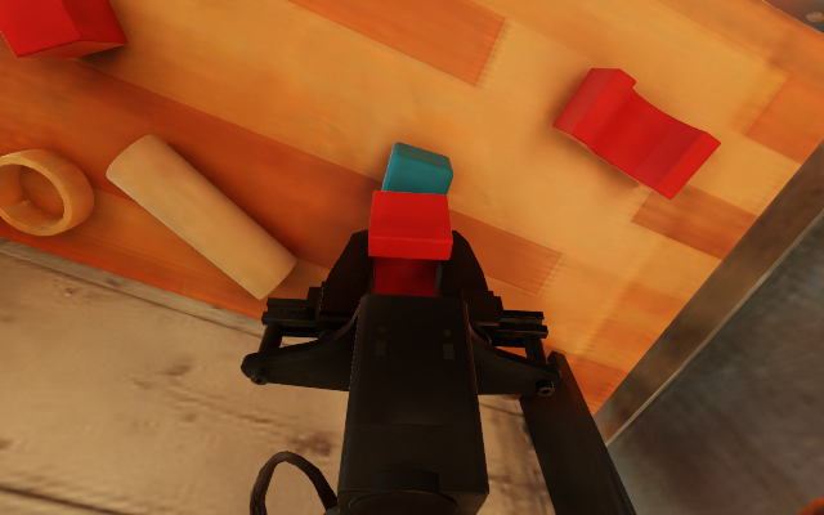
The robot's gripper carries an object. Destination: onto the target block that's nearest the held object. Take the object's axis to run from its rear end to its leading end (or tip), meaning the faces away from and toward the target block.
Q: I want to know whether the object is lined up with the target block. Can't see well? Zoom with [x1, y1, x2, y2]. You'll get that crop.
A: [260, 120, 520, 380]
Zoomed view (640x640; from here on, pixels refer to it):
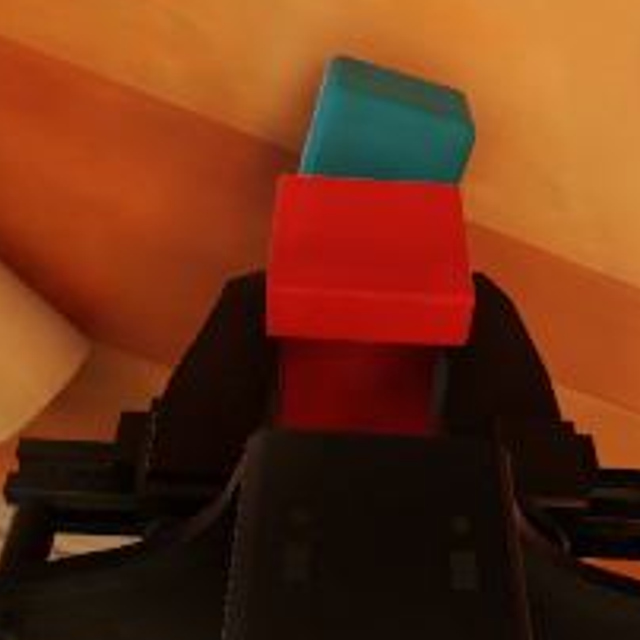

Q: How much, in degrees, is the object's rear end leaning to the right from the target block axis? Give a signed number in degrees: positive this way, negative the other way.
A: 0

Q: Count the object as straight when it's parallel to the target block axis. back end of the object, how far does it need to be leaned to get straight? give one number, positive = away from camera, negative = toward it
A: -17°

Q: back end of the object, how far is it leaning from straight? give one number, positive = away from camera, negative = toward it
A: +17°

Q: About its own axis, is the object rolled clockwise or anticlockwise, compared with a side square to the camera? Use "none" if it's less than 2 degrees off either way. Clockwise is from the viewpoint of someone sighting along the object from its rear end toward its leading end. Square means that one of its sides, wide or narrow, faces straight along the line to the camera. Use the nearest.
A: clockwise

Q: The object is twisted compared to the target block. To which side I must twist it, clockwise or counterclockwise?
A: Clockwise

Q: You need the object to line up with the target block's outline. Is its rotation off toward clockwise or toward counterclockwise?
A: It's off toward counterclockwise.

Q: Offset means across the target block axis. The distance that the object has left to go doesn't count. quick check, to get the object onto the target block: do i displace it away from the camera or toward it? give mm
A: toward the camera, 6.0 mm

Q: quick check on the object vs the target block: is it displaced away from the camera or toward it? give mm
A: away from the camera, 6.0 mm

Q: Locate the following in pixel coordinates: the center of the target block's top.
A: (357, 257)

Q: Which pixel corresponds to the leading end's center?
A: (358, 317)

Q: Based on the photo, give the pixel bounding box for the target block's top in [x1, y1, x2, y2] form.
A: [247, 85, 479, 404]

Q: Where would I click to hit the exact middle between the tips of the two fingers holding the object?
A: (359, 308)

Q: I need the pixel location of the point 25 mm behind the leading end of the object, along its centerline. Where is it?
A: (357, 418)

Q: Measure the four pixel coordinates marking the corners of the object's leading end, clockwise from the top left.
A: (279, 171), (461, 182), (420, 432), (275, 425)

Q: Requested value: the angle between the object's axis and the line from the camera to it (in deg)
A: 41 degrees

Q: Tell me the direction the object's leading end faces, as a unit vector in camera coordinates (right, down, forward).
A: [-0.01, -0.68, 0.73]

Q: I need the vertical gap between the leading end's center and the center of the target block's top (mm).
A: 14.3 mm

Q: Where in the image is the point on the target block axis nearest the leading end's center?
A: (356, 286)

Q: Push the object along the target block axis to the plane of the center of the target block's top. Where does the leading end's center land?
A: (358, 286)

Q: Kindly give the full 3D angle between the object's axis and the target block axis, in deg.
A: 17 degrees
